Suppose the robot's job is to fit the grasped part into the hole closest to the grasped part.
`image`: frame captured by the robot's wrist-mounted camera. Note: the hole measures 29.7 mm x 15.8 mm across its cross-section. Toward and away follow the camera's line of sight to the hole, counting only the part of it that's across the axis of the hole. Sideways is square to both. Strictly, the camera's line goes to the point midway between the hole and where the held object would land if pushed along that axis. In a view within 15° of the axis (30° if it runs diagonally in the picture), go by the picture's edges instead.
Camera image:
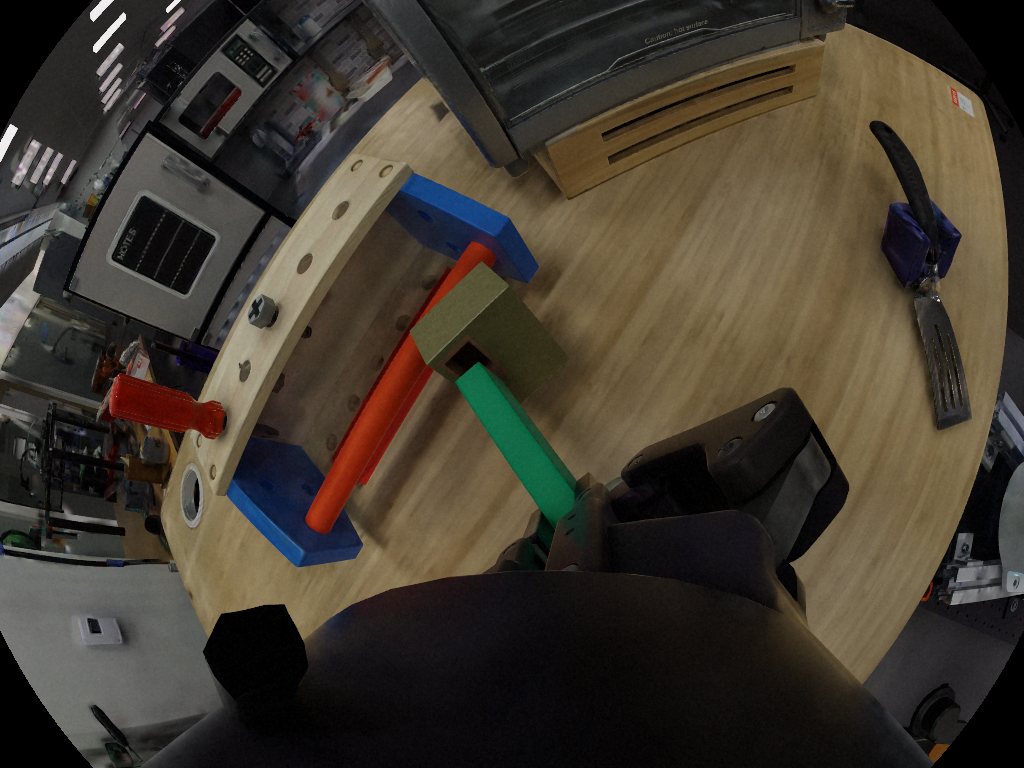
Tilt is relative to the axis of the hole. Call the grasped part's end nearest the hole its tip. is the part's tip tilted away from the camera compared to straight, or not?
no
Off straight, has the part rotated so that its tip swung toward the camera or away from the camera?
Toward the camera
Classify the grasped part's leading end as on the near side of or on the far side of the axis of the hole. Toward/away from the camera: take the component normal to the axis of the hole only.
Far side
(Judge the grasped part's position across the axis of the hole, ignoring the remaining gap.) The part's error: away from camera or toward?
Away from the camera.
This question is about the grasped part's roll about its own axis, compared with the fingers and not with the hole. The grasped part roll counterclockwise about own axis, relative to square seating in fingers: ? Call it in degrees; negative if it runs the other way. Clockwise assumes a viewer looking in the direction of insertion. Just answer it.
-1
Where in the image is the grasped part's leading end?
(479, 381)
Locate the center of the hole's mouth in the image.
(474, 368)
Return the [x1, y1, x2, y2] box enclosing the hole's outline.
[444, 340, 503, 392]
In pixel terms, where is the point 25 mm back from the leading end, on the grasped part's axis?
(506, 419)
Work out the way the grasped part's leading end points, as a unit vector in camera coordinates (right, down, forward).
[-0.53, -0.71, 0.46]
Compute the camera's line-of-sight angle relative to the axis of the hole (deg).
42
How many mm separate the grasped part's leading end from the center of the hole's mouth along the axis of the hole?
4.2 mm
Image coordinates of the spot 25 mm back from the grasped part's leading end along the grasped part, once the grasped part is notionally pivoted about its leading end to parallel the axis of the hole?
(501, 413)
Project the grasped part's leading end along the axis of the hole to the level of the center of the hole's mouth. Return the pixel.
(476, 376)
